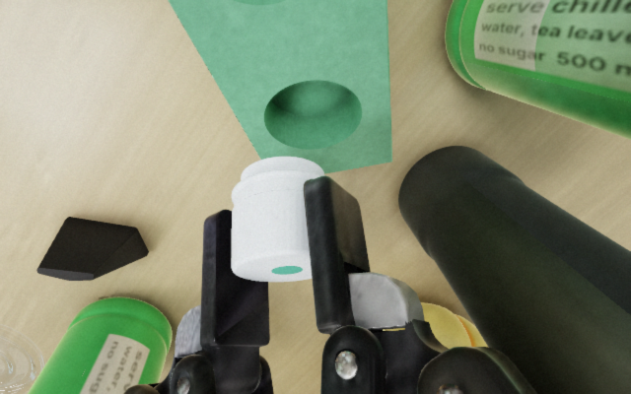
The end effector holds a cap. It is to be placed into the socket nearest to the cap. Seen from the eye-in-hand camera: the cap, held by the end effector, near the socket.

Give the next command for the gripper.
Tilt the cap's rear end 4 degrees nearer to the camera, pivoting on its leading end. Shift the cap 11.1 mm to the right. Then slide it straight in.
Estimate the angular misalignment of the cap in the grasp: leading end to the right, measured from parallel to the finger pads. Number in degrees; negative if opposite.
1
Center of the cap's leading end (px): (283, 178)
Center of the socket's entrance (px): (313, 118)
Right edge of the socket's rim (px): (361, 115)
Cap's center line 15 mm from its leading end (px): (285, 223)
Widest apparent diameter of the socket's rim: 99 px
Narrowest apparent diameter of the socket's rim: 68 px
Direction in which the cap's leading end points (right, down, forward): [-0.08, -0.90, 0.44]
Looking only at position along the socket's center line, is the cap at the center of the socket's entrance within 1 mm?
No
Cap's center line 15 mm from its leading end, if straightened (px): (284, 222)
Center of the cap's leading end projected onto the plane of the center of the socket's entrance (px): (281, 119)
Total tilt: 4 degrees
